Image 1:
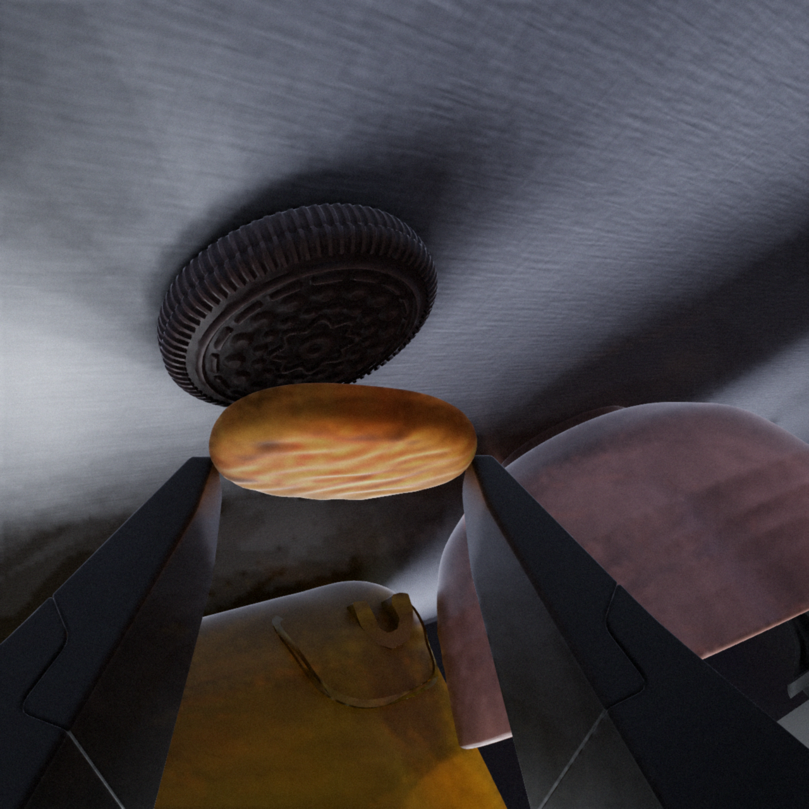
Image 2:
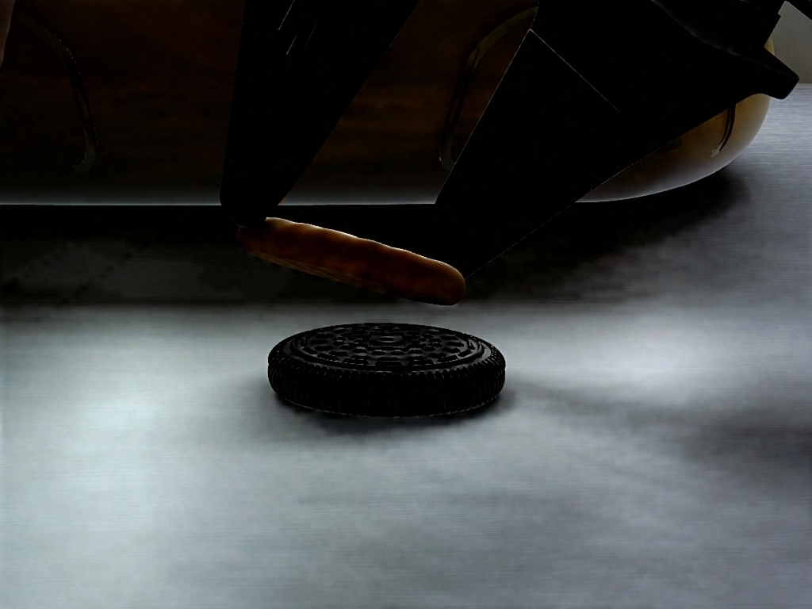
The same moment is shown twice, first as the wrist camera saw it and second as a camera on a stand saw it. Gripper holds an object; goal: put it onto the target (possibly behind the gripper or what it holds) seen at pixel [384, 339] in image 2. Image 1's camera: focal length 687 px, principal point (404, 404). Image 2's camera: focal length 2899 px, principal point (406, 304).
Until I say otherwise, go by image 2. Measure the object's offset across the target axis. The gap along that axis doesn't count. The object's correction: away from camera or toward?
Toward the camera.

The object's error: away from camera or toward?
Away from the camera.

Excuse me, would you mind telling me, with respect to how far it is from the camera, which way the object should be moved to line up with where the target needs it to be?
Nearer the camera

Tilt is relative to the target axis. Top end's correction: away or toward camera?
toward

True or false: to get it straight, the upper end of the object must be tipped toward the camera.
True

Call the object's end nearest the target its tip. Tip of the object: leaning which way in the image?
Left

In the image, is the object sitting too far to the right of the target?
No

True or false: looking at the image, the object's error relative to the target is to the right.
False

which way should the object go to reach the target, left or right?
right
